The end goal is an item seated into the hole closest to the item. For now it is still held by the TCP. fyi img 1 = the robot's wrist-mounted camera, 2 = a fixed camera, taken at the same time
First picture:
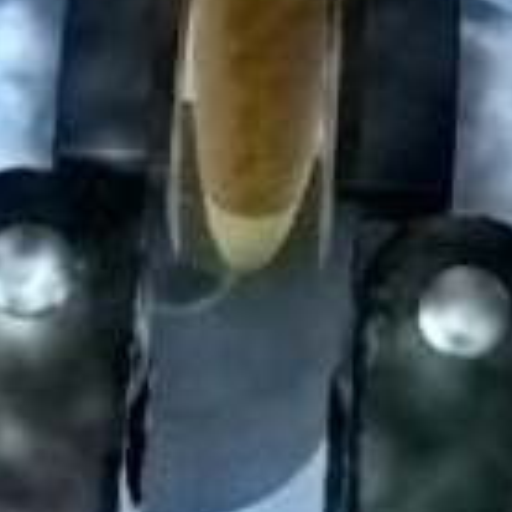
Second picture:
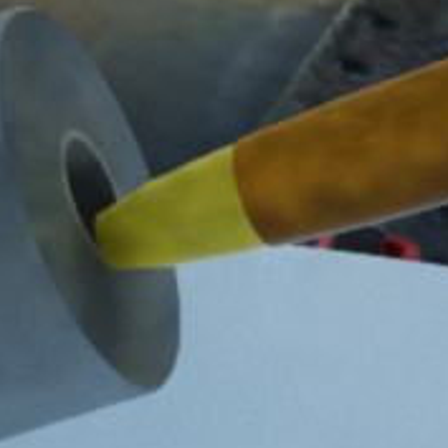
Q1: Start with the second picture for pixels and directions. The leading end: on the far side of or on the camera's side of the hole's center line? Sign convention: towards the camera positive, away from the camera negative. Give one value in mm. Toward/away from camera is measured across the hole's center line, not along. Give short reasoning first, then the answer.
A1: The second picture: leading end at (103, 243), hole at (95, 199)
The first picture: leading end at (247, 250), hole at (174, 252)
Let g be the gap along the axis, d the offset away from the second picture's camera, and s the offset downward in the second picture
s ≈ 4.0 mm
In the second picture it looks -0.7 mm out along the axis: 0.95 g + 0.33 d = -0.7
In the first picture it looks 7.1 mm across the axis (right is positive): -0.77 d + 0.64 s = 7.1
Solving: g = 1.3 mm, d = -5.9 mm
=> 5.9

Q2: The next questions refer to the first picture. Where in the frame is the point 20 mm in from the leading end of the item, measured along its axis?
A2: (255, 140)

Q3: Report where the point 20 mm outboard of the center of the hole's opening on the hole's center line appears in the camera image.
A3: (171, 144)

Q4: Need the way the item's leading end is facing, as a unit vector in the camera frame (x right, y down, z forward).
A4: [-0.03, 0.52, 0.85]

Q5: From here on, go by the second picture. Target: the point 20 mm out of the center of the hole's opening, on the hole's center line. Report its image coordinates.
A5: (296, 130)

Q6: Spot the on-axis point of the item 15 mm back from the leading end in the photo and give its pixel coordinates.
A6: (258, 193)

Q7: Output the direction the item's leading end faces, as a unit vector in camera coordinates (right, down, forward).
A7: [-0.94, 0.28, 0.21]

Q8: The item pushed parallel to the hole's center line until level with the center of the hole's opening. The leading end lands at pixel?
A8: (89, 247)

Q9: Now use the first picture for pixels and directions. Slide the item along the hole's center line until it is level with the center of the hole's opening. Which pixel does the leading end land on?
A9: (246, 257)
